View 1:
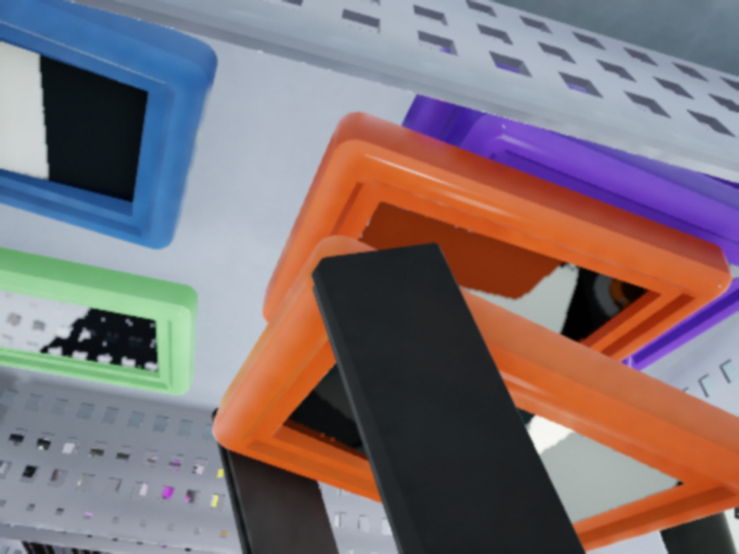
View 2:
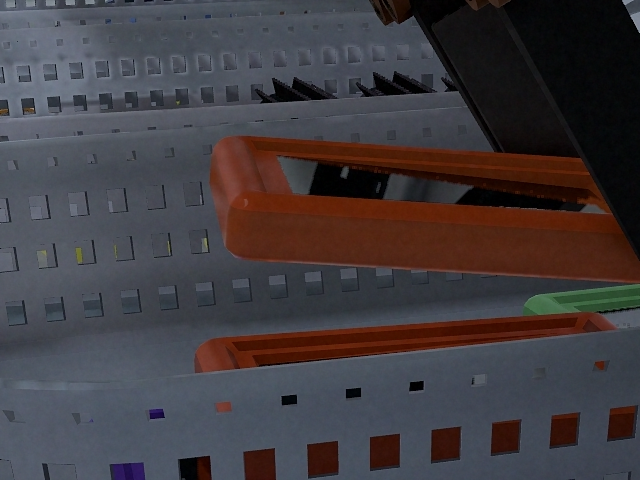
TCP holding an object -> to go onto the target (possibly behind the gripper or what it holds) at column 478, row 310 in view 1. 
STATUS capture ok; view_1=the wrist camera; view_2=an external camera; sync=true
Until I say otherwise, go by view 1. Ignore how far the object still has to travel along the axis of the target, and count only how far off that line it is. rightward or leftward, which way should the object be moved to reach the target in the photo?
rightward

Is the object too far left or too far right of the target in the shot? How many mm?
Left, 3.1 mm

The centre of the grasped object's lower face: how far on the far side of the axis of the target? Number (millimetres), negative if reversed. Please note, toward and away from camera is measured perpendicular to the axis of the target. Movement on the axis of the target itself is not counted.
-0.8

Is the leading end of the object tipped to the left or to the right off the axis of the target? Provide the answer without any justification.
right

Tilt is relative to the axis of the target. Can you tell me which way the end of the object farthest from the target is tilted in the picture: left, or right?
Left

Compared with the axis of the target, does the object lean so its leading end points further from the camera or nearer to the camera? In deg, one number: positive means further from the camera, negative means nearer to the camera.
4

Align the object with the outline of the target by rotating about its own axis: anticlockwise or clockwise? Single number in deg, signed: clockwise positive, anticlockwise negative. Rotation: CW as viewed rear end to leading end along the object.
-4

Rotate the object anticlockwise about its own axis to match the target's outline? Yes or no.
yes

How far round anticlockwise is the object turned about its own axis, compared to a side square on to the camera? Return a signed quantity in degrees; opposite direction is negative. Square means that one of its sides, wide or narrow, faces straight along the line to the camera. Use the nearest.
-32
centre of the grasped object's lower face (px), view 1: [471, 412]
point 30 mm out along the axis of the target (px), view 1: [485, 414]
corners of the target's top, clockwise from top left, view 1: [345, 150], [737, 289], [558, 406], [262, 328]
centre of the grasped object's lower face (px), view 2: [446, 235]
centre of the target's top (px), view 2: [435, 362]
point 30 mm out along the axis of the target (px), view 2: [434, 235]
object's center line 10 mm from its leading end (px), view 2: [450, 192]
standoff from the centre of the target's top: 29.7 mm
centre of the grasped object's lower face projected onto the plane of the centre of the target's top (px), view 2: [447, 360]
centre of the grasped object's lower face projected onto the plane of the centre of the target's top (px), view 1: [466, 309]

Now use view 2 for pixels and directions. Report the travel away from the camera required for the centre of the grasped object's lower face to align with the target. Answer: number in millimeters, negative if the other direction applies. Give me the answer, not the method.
-1.6
